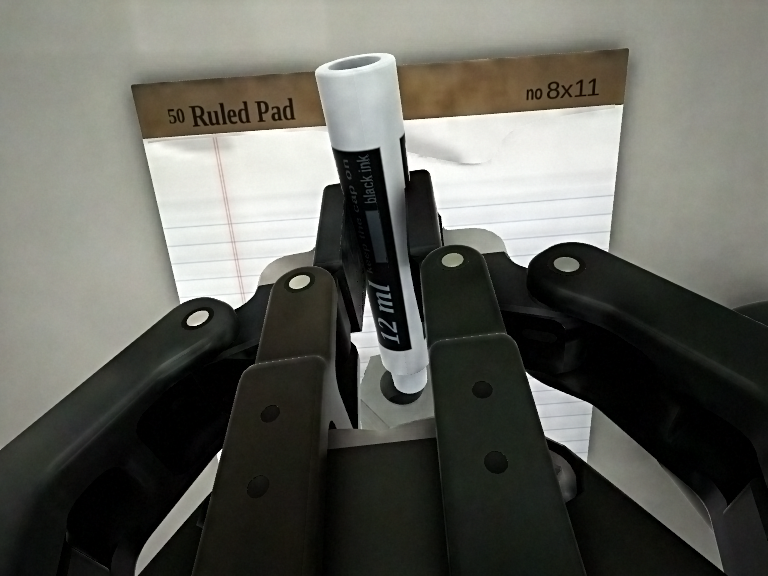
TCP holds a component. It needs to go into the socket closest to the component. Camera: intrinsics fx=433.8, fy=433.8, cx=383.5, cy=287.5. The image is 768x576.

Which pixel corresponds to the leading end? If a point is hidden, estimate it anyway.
[410, 380]
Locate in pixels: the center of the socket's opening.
[401, 384]
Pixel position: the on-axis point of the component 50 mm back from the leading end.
[390, 267]
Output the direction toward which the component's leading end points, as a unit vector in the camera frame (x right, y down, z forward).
[0.15, 0.78, 0.61]
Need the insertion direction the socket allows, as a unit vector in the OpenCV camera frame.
[0.03, 0.65, 0.76]
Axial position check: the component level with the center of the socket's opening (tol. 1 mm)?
No
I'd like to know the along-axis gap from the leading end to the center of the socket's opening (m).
0.0208 m
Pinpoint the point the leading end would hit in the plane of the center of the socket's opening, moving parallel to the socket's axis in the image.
[409, 405]
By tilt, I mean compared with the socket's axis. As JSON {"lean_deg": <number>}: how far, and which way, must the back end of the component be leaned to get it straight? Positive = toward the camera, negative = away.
{"lean_deg": 11}
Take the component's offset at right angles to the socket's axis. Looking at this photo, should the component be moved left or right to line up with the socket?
It should be moved left.
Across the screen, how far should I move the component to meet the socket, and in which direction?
3.2 mm to the left
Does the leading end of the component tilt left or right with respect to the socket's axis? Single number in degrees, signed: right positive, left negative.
+7
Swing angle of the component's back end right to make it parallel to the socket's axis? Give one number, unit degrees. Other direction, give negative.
+7
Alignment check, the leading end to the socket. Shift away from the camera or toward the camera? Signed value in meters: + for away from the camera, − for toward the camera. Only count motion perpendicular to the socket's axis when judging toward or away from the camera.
+0.0095
